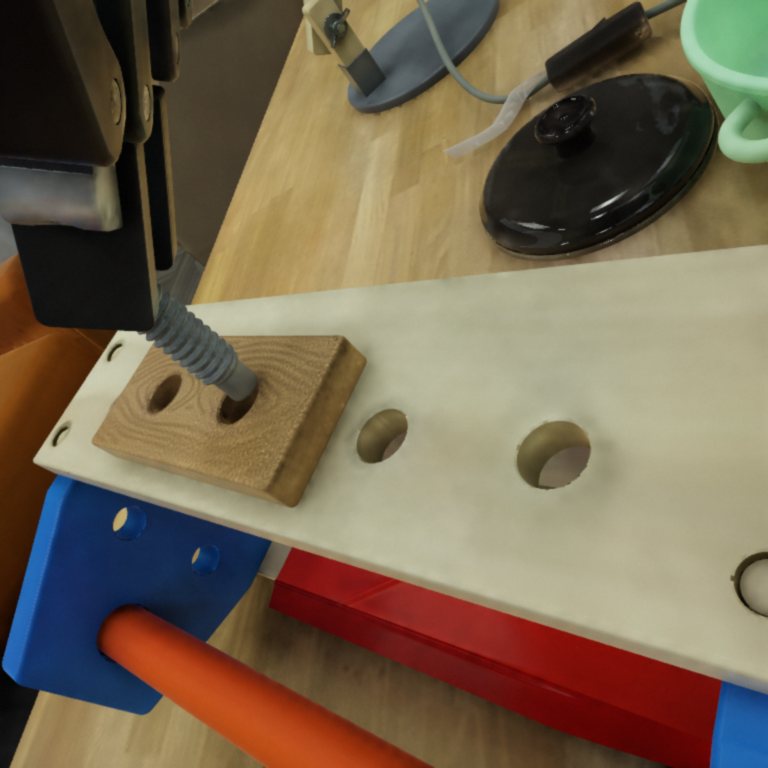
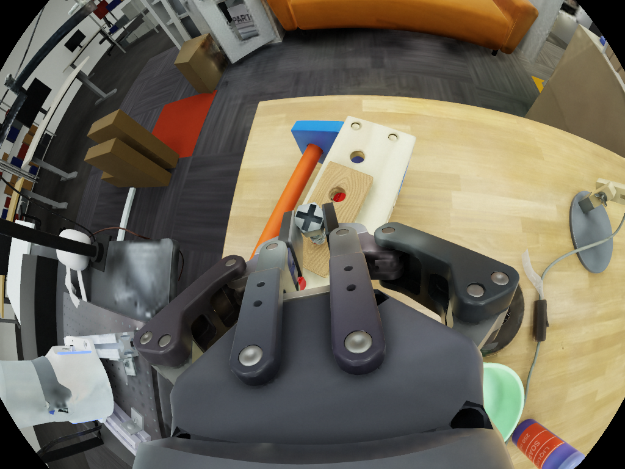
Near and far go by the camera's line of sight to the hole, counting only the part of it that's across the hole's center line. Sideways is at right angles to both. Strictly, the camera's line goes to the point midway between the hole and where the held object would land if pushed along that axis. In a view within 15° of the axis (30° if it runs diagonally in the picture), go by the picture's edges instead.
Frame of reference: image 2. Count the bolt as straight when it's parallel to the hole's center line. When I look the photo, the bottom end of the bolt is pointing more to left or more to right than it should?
left

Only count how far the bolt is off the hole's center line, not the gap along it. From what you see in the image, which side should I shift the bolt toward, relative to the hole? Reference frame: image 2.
The left

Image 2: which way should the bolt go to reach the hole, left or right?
left

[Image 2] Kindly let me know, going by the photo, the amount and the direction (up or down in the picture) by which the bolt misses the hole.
Down, 3 mm

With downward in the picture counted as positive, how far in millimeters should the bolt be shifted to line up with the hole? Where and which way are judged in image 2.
-3 mm
